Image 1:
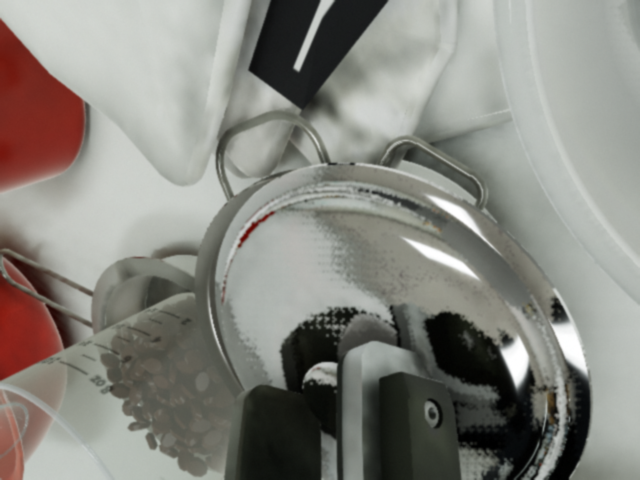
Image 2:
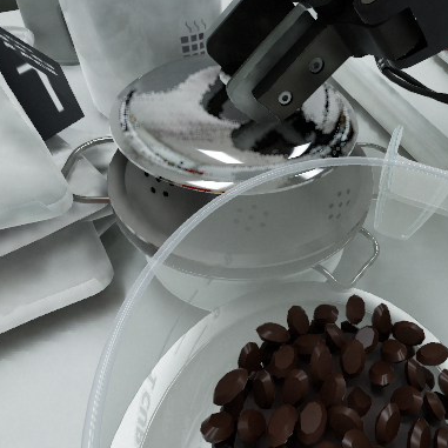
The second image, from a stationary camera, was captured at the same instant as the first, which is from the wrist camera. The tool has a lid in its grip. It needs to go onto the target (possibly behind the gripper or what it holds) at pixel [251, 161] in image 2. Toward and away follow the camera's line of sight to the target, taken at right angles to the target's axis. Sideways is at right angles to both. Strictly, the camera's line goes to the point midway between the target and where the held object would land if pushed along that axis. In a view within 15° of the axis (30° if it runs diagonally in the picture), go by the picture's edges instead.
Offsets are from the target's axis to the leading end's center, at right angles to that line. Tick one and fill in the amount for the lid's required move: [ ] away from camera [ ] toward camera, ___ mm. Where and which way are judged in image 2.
Toward camera, 19.6 mm
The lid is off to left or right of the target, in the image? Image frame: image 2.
Left
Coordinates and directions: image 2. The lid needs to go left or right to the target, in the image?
Right
